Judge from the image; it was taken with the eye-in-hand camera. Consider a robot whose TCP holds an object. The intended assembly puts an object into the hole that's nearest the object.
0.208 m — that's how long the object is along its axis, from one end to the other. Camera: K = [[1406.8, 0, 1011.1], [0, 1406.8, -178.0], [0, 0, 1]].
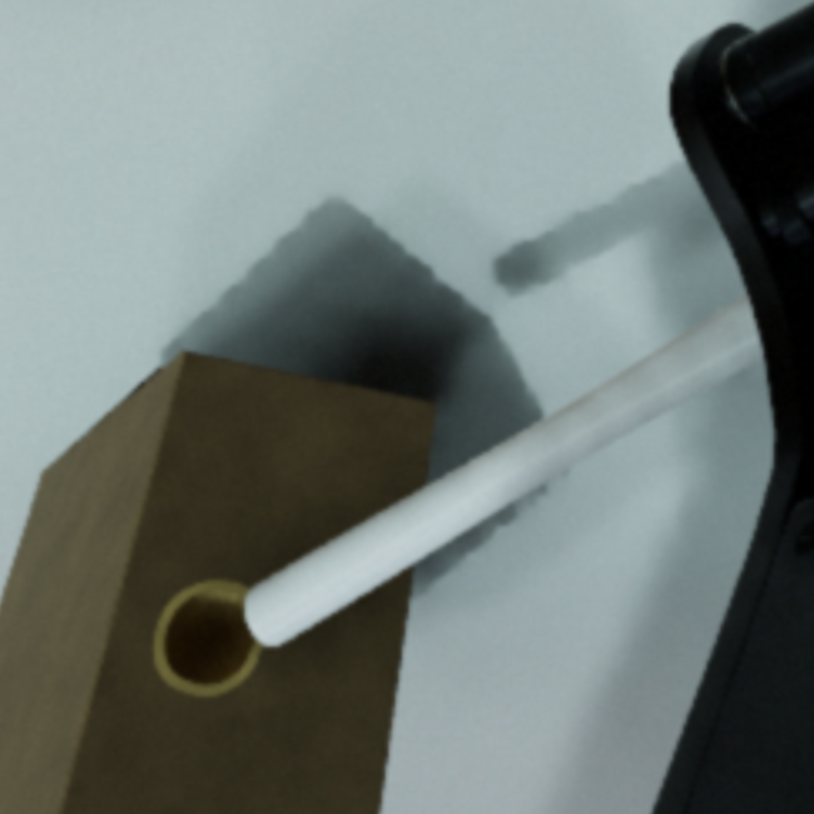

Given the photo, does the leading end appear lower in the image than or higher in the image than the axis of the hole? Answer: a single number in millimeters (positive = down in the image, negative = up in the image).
2
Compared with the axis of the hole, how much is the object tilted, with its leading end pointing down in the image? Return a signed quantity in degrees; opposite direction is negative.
17
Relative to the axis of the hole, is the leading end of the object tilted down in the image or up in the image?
Down
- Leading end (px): [267, 615]
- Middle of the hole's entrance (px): [212, 635]
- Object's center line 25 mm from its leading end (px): [436, 514]
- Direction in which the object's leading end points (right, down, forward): [-0.86, 0.52, 0.02]
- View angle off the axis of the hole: 26°
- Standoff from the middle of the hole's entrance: 15 mm
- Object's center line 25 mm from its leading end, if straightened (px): [371, 547]
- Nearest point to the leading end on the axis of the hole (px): [268, 598]
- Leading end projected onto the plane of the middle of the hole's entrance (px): [211, 652]
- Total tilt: 25°
